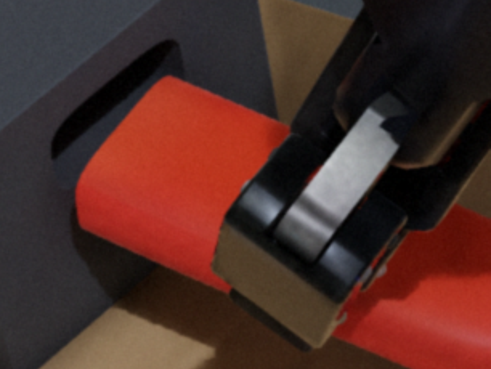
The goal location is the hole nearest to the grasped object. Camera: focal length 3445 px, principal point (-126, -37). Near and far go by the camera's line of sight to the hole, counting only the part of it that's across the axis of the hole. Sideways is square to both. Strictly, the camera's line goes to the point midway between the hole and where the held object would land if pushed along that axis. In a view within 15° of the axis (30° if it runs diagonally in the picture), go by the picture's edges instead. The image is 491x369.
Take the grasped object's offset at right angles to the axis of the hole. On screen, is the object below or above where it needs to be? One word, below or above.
below
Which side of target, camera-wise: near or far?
Far.
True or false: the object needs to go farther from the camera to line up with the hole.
False
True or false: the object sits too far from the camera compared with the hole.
True
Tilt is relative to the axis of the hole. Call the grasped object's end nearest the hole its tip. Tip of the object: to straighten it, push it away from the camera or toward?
Away
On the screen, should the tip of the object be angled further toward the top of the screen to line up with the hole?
Yes
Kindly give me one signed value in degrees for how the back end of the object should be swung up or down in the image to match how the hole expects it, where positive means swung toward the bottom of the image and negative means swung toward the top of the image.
+6°
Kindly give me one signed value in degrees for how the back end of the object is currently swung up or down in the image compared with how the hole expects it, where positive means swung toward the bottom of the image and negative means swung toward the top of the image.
-6°
